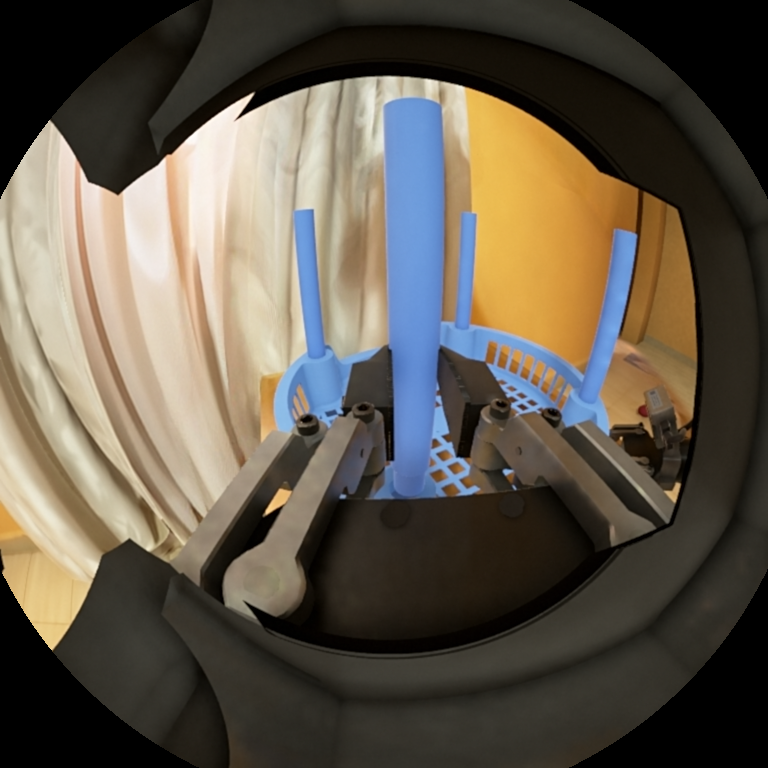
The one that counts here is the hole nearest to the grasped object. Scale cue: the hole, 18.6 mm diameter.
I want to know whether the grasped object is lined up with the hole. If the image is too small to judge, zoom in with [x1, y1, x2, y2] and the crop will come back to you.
[350, 400, 480, 530]
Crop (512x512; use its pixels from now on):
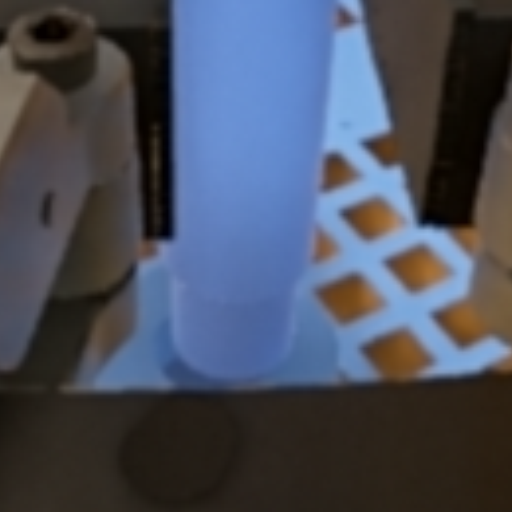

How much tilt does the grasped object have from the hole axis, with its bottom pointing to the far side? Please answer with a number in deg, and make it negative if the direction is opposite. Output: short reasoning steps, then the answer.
If it were straight, the grasped object would be seen about 40° from end-on
It's seen about 39° from end-on
Its top leans 40 - 39 = 1° to the near side, so its bottom points to the far side
So: +1

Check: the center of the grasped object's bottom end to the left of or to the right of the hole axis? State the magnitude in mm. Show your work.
Bottom at [232, 337], hole at [213, 347]
Gap along the axis ≈ 5.0 mm
Pushed straight in, it lands at [231, 357]
Its miss has a component of 18.8 px right
Scale that way ≈ 6.52 px/mm
Offset = 18.8 / 6.52 = 2.9 mm
So: right, 2.9 mm

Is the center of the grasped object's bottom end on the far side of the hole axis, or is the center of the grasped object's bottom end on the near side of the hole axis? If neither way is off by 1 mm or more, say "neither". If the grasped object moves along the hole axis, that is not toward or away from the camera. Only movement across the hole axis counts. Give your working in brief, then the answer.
Bottom at [232, 337], hole at [213, 347]
Gap along the axis ≈ 5.0 mm
Pushed straight in, it lands at [231, 357]
Its miss has a component of 9.7 px to the near side
Scale that way ≈ 4.98 px/mm
Offset = 9.7 / 4.98 = 1.9 mm
So: near side
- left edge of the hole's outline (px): [152, 343]
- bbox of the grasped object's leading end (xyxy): [172, 293, 292, 384]
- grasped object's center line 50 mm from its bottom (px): [244, 76]
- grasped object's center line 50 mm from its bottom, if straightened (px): [248, 75]
